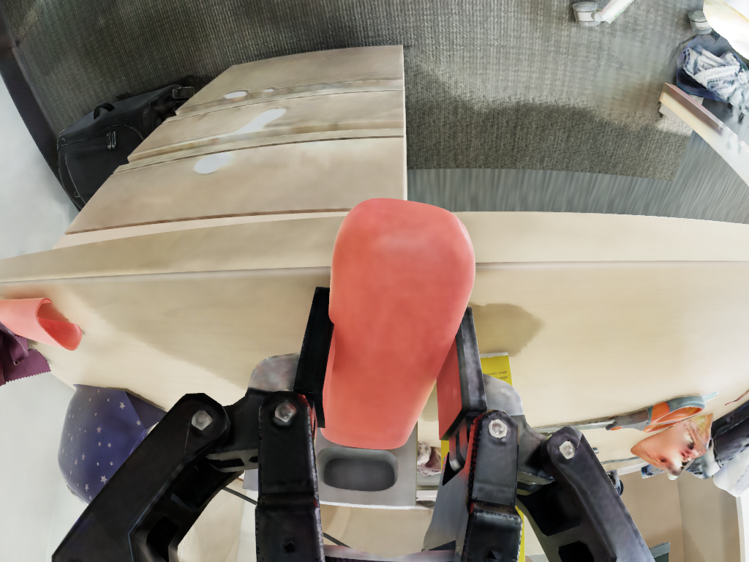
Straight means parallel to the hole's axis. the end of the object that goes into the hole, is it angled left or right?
left
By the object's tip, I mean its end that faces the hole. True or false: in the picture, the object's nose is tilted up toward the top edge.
False
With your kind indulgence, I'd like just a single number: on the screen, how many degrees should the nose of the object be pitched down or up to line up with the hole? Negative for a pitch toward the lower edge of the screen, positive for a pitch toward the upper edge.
+8.0°
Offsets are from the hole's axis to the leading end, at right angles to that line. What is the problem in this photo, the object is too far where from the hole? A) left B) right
B
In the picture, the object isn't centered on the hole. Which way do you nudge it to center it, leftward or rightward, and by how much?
Leftward, 5 mm
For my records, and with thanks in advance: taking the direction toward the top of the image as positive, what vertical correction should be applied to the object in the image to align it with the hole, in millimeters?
-18 mm
